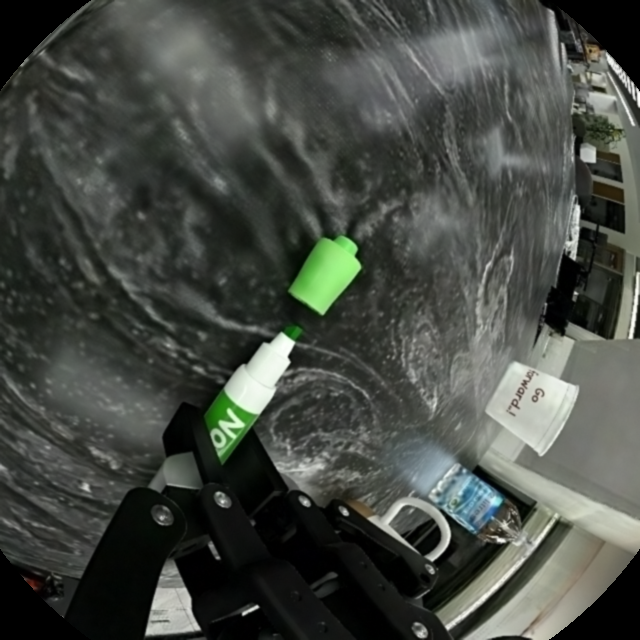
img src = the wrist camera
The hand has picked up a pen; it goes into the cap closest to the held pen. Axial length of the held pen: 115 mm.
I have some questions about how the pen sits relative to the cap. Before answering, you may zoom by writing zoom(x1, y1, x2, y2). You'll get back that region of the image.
zoom(240, 280, 360, 400)
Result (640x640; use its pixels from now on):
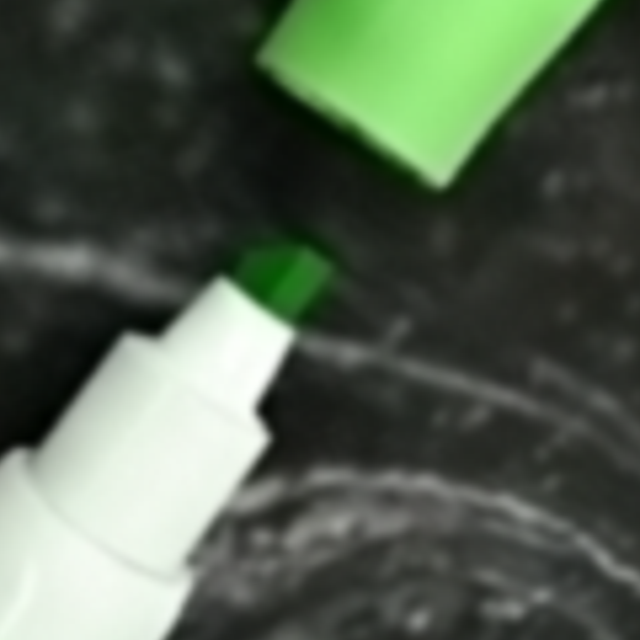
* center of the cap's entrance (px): [347, 125]
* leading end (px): [309, 248]
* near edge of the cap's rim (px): [349, 121]
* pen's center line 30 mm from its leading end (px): [52, 600]
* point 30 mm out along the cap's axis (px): [102, 484]
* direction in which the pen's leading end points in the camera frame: [0.59, -0.80, 0.06]
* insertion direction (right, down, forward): [0.57, -0.82, 0.03]
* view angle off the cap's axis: 87°
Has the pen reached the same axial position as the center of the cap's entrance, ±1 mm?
no
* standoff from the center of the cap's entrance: 8.3 mm
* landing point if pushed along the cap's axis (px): [380, 146]
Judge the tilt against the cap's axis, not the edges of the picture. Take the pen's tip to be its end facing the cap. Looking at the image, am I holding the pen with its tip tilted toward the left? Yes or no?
No
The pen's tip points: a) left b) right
b
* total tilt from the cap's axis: 2°
